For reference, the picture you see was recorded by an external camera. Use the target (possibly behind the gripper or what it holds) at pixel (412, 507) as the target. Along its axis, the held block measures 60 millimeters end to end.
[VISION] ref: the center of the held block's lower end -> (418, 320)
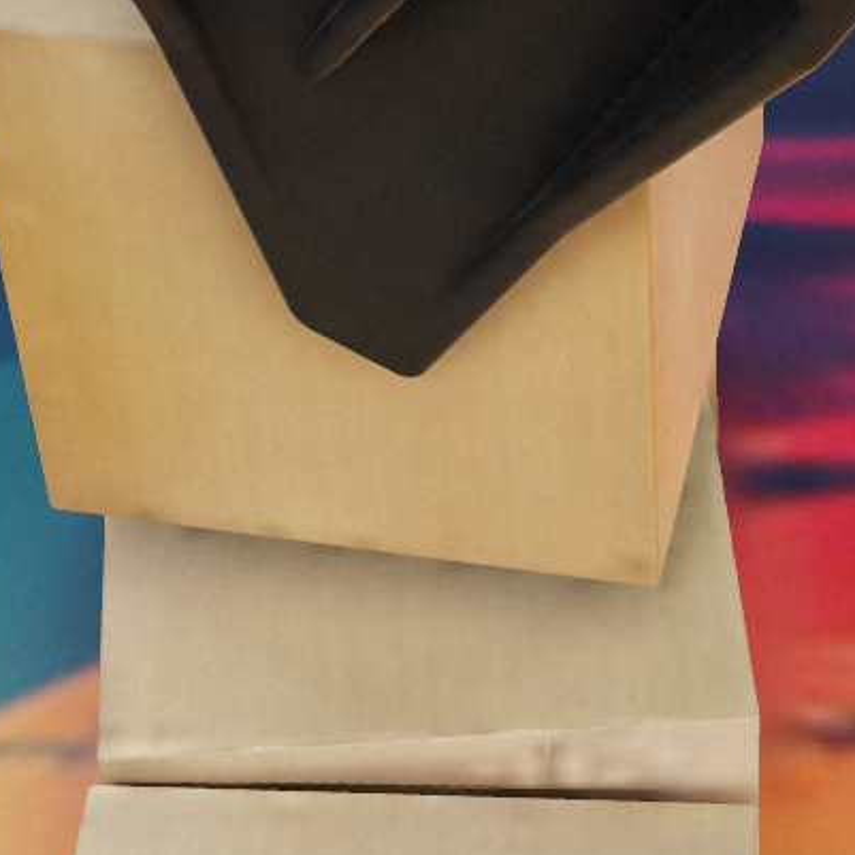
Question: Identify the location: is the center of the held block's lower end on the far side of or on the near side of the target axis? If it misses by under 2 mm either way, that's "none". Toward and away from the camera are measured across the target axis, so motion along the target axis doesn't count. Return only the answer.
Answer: far side
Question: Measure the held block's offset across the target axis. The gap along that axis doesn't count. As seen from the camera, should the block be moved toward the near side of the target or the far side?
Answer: near
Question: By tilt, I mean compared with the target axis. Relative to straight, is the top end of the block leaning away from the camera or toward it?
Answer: It leans 7 degrees toward the camera.
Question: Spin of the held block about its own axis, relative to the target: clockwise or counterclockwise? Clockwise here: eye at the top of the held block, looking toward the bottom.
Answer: clockwise
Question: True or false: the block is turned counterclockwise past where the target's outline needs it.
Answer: False
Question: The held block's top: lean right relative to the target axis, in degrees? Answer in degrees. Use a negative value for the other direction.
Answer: -1
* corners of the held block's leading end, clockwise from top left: (211, 86), (763, 142), (659, 590), (49, 510)
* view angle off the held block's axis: 44°
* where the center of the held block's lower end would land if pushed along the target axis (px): (423, 378)
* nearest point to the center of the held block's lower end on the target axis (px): (407, 448)
